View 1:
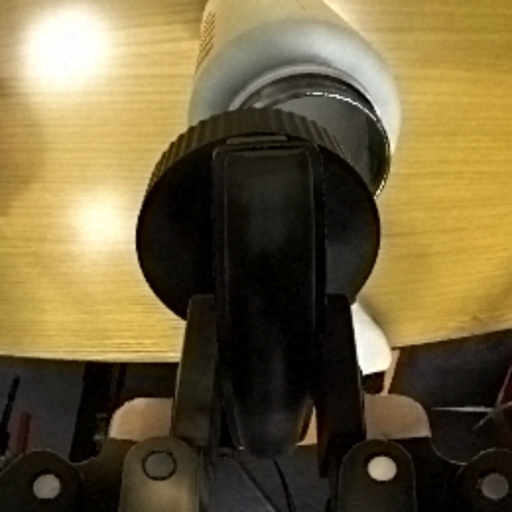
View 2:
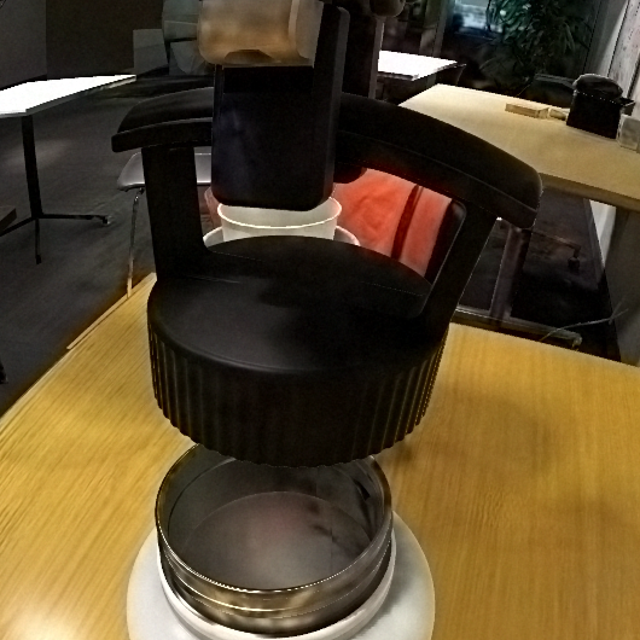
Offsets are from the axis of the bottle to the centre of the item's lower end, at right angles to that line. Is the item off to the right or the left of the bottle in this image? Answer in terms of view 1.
The left
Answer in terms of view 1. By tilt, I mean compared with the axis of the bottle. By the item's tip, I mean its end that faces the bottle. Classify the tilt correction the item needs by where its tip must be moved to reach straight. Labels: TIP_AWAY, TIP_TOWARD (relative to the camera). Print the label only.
TIP_TOWARD
